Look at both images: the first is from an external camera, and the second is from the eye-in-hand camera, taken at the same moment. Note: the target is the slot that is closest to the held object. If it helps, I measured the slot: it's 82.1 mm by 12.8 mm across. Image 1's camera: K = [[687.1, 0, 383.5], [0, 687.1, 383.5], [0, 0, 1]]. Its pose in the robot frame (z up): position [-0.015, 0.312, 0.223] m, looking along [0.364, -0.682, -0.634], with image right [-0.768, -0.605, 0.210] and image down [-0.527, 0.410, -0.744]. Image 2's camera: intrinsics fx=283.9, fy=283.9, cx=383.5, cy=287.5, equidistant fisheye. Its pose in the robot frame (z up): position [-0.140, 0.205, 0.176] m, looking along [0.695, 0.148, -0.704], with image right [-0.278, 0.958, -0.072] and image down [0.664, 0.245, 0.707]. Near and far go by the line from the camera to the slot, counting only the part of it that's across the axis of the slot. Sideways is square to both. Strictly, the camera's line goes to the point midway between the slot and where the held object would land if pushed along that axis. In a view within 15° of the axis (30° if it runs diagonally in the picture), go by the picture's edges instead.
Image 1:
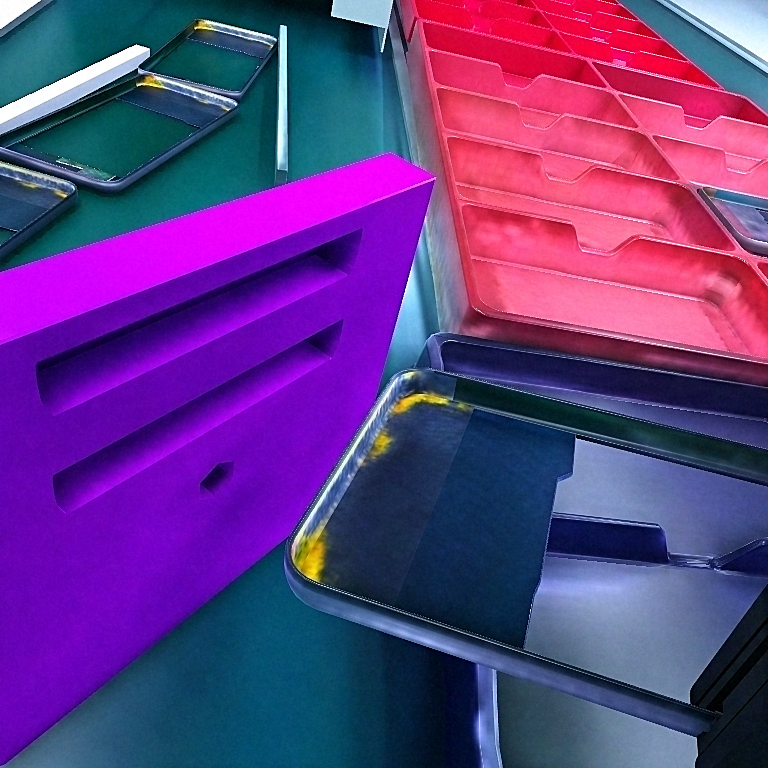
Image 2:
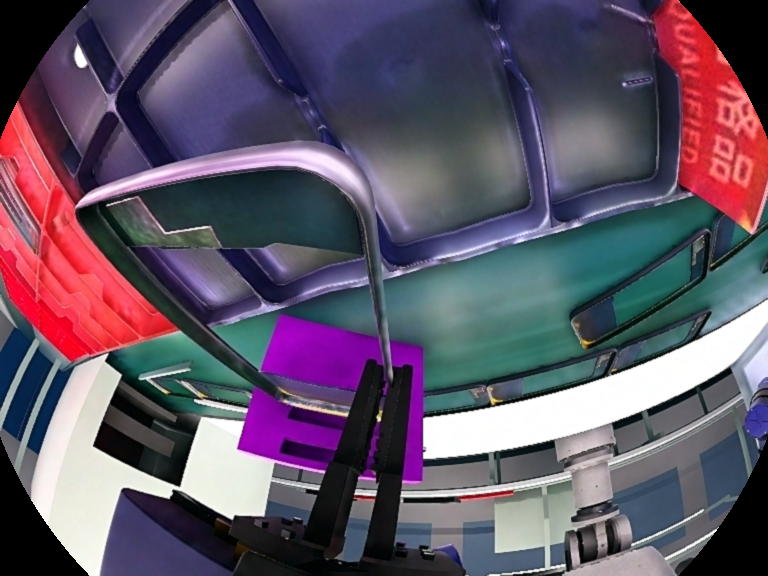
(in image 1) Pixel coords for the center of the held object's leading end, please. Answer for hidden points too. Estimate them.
(346, 456)

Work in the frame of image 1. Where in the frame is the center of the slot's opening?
(223, 403)

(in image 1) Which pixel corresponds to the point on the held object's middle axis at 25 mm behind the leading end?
(457, 487)

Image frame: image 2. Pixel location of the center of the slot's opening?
(342, 422)

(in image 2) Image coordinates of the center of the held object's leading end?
(337, 409)

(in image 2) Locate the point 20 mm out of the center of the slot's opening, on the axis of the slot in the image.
(347, 414)

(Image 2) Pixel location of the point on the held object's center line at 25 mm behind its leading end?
(327, 401)

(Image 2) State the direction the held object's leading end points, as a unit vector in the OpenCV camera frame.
[0.06, 0.58, 0.81]

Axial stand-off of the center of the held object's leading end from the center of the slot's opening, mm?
30.0 mm

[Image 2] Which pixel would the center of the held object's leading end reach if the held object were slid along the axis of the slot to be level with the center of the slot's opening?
(331, 421)

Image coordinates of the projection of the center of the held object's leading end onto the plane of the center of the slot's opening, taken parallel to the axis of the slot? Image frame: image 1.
(250, 384)

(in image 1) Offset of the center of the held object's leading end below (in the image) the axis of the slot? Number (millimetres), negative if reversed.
-7.3

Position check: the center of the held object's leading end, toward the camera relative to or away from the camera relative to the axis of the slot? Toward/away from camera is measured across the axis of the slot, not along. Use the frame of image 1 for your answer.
Away

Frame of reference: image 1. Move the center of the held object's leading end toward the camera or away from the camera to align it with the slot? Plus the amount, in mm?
Toward, 4.0 mm

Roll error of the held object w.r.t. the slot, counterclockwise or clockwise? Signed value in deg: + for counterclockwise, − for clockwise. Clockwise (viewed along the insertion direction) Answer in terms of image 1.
-4

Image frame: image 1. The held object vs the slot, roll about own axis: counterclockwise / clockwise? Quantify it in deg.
Clockwise, 4°

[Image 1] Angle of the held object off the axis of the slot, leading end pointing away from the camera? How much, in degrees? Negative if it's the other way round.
-4

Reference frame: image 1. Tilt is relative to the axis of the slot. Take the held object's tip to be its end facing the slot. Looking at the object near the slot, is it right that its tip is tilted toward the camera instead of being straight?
Yes
